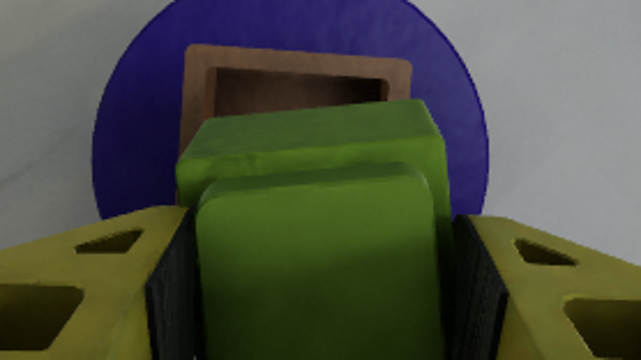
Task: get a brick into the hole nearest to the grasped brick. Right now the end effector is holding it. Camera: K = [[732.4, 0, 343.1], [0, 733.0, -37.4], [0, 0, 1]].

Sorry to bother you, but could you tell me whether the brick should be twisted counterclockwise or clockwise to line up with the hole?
Clockwise
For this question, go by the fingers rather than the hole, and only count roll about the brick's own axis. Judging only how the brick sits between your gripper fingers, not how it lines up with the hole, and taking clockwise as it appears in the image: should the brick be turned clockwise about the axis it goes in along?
Yes
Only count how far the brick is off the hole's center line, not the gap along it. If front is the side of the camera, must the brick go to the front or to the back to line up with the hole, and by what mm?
To the back, 2.2 mm.
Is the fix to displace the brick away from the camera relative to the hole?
Yes
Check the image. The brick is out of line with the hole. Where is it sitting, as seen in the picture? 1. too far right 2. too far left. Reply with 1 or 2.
1
